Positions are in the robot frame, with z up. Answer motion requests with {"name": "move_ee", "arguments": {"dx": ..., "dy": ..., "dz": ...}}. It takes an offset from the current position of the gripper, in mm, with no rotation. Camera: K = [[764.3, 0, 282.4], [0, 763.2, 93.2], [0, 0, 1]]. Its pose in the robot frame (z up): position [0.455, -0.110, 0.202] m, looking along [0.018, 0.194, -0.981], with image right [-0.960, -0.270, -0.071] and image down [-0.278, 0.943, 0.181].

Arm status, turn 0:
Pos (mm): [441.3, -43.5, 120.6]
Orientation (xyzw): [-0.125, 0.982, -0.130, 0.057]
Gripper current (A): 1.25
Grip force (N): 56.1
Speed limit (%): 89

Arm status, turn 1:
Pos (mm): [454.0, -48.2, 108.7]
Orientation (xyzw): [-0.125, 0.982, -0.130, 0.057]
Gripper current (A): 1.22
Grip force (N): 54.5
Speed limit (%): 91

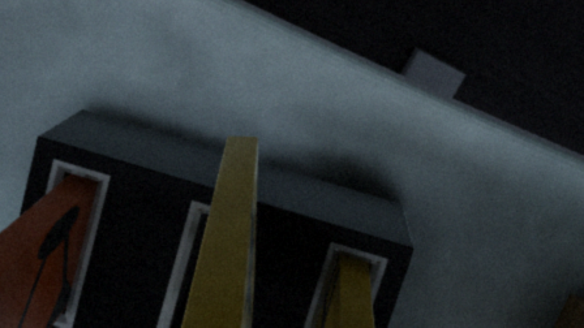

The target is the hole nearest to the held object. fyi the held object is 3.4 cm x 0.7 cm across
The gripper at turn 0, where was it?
[441.3, -43.5, 120.6]
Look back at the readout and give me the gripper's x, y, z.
[454.0, -48.2, 108.7]
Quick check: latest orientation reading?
[-0.125, 0.982, -0.130, 0.057]
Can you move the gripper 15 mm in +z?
{"name": "move_ee", "arguments": {"dx": 0.0, "dy": 0.0, "dz": 15.0}}
